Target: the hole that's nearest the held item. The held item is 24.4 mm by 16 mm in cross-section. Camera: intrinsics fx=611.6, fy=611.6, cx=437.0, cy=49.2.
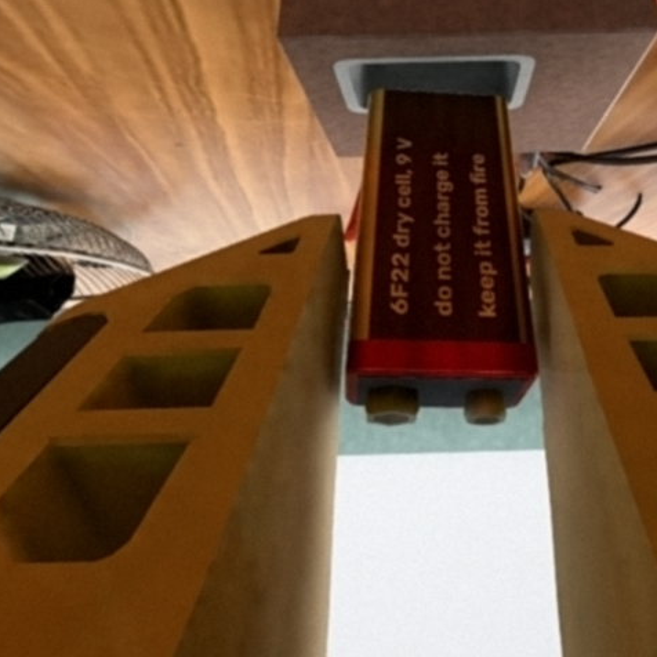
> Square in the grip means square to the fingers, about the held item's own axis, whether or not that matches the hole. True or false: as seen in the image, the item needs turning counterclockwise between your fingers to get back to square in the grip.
True
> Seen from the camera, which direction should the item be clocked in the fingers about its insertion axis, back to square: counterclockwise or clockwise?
counterclockwise
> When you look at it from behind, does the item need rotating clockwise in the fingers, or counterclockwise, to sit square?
counterclockwise
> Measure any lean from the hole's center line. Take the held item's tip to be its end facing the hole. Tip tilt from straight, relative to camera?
17° away from the camera.
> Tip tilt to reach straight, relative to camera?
17° toward the camera.
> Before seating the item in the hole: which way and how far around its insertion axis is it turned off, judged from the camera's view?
clockwise 6°
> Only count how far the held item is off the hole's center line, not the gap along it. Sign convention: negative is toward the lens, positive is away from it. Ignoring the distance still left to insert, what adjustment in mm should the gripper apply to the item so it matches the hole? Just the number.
-6.1
